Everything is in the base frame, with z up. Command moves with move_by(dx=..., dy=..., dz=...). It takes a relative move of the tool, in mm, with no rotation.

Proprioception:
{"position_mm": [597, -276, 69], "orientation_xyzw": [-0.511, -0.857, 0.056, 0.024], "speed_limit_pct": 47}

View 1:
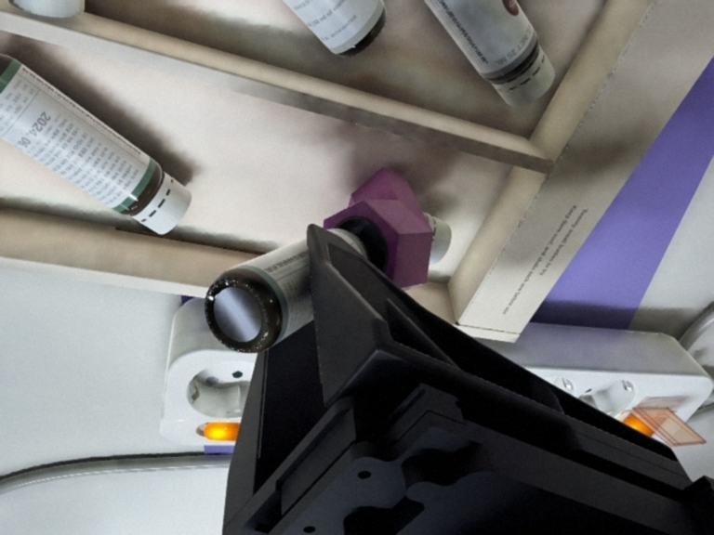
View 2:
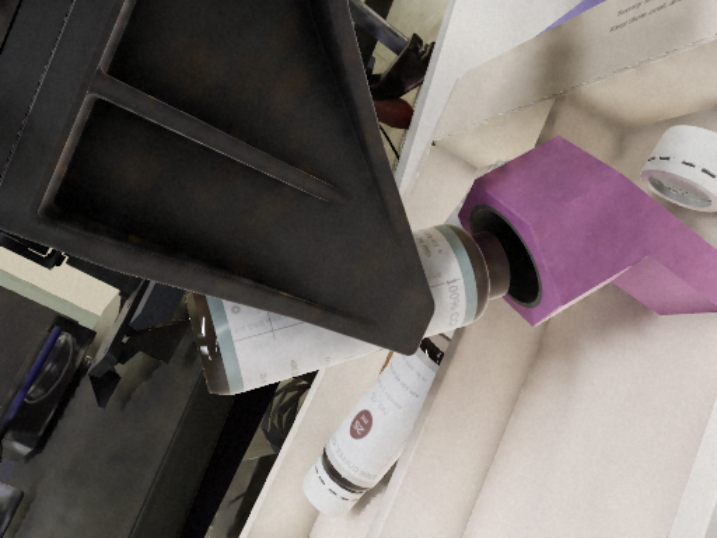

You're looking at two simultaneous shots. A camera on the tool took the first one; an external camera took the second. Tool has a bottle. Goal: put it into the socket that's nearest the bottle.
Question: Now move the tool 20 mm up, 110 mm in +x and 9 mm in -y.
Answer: move_by(dx=110, dy=-9, dz=20)
